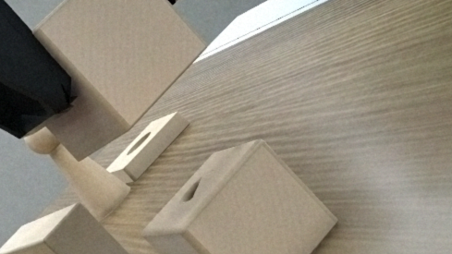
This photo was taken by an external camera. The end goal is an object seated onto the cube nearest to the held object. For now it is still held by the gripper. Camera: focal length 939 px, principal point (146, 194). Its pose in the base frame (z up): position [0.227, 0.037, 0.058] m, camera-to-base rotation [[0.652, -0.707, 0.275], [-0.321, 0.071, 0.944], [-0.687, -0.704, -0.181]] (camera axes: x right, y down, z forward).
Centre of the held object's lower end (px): (142, 106)
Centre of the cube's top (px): (197, 186)
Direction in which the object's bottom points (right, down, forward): [0.68, 0.71, 0.17]
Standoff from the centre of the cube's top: 25.2 mm
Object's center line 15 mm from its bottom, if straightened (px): (97, 59)
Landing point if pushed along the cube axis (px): (213, 181)
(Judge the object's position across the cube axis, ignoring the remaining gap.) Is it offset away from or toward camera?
Toward
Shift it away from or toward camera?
Away
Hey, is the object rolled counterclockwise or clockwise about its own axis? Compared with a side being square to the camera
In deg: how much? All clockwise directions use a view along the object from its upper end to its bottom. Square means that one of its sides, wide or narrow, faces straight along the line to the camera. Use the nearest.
30° counterclockwise
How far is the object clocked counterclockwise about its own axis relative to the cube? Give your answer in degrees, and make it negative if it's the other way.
10
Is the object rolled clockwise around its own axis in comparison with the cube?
No
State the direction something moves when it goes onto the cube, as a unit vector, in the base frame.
[0.00, 0.00, -1.00]
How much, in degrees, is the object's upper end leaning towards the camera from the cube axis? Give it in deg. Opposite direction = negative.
0
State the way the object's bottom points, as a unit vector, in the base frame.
[-0.01, 0.00, -1.00]
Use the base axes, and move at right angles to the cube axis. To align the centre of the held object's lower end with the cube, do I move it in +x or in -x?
-x
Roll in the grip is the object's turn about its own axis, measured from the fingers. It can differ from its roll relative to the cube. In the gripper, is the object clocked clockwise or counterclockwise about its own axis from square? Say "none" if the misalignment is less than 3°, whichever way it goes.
none
